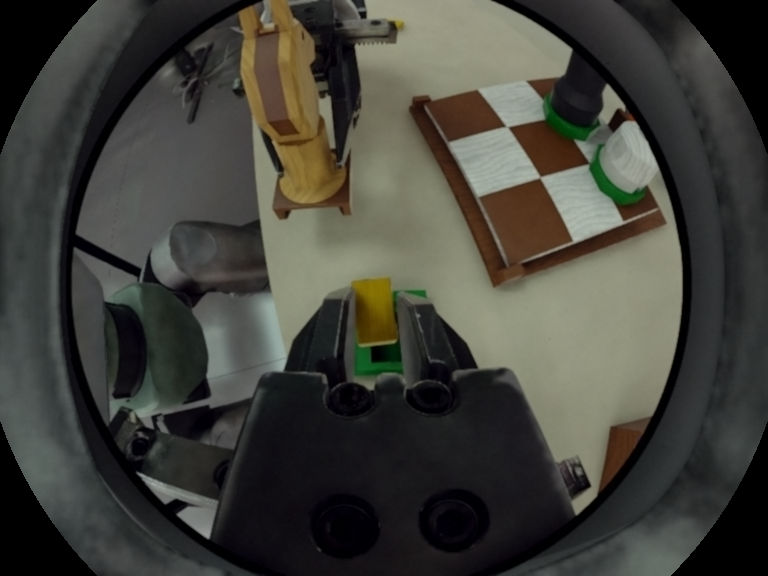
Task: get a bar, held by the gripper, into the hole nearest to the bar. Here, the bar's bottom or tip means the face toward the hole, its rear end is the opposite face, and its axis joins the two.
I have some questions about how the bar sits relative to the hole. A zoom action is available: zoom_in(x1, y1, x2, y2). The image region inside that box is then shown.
zoom_in(300, 240, 450, 390)
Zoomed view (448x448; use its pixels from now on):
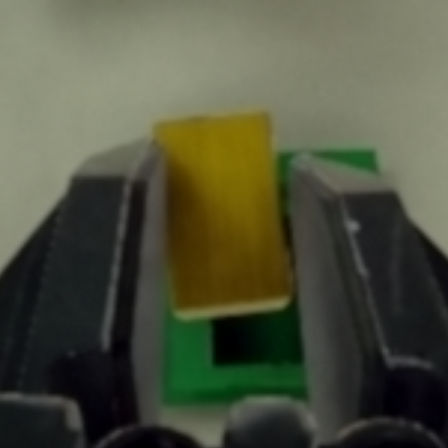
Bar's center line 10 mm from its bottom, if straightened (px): x=220, y=214

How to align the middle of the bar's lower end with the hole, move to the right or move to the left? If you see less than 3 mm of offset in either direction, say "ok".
Right

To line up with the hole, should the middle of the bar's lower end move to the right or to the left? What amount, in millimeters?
Right, 5.9 mm
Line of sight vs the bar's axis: 10°
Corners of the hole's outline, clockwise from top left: x=203, y=201, x=309, y=197, x=316, y=363, x=207, y=367
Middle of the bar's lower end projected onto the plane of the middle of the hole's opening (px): x=223, y=240
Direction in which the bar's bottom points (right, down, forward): [-0.03, 0.27, 0.96]
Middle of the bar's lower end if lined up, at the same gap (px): x=262, y=272

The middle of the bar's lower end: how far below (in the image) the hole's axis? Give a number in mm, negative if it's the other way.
-6.8

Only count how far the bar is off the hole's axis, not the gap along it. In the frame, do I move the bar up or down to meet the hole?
down

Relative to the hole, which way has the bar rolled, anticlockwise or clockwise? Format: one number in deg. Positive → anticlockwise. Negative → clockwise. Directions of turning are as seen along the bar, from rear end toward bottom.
+5

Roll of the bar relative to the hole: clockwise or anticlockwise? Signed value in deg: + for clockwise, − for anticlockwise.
-5
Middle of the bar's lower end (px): x=221, y=226

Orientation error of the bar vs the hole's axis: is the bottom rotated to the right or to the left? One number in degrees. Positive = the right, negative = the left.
-1
